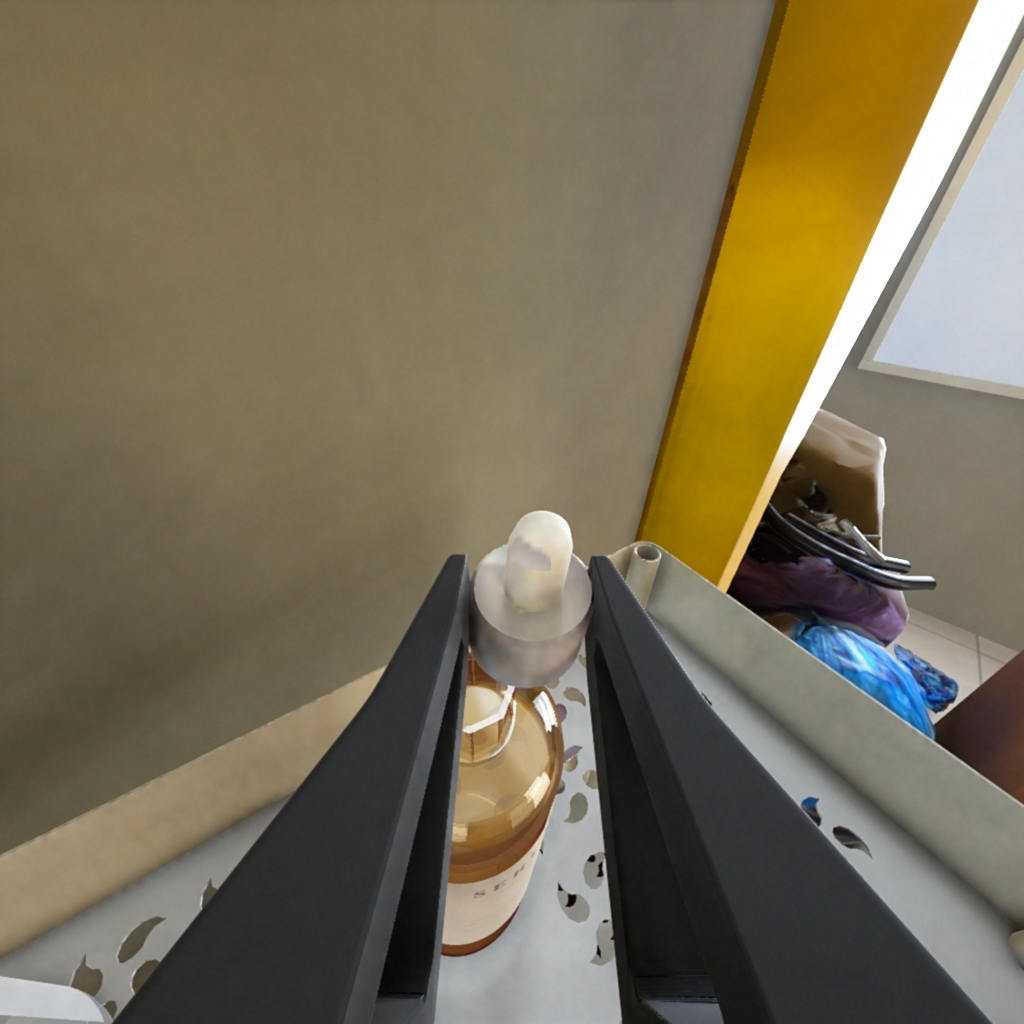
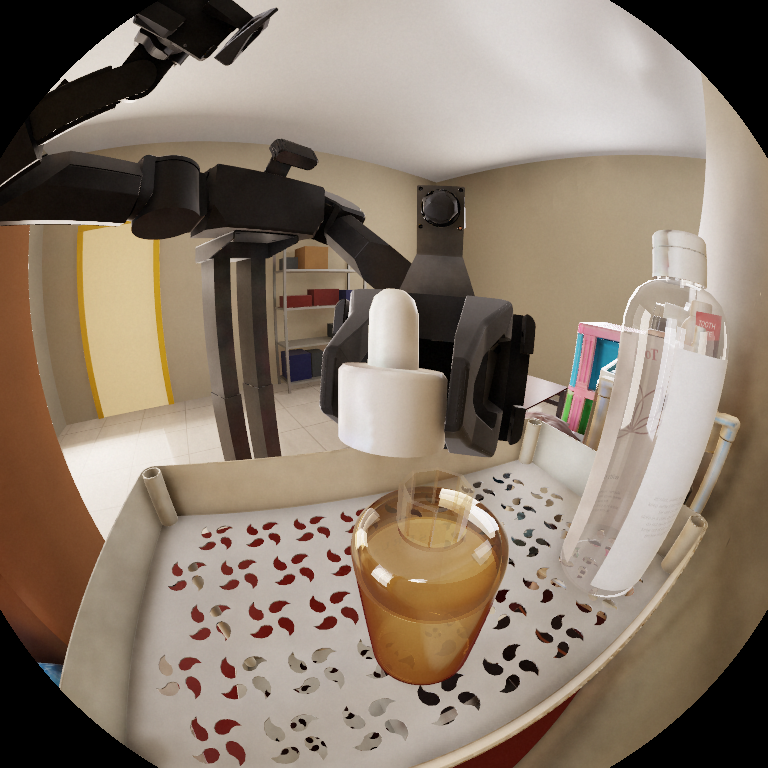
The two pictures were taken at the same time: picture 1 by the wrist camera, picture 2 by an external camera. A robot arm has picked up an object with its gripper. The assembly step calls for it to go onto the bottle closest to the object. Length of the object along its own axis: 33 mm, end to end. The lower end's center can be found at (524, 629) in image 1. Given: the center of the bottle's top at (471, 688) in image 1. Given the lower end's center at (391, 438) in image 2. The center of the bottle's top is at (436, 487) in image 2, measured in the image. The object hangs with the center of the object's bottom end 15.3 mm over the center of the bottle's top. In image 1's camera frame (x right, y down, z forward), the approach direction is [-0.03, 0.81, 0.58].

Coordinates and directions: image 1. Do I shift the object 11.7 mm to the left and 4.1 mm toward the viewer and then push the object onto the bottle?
No. Tilt the object's upper end 11.9° away from the viewer, pivoting on its lower end. Then make that move, and push it straight on.

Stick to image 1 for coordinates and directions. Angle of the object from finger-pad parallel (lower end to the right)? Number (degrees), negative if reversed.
0.3
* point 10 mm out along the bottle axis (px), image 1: (469, 661)
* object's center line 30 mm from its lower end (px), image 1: (529, 543)
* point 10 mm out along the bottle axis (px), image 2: (441, 455)
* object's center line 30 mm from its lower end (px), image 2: (404, 306)
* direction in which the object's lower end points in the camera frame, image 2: [-0.10, 0.99, 0.12]
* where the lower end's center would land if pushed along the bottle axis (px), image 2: (389, 491)
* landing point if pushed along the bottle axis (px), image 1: (521, 672)

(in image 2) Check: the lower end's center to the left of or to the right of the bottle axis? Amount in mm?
left, 12.0 mm
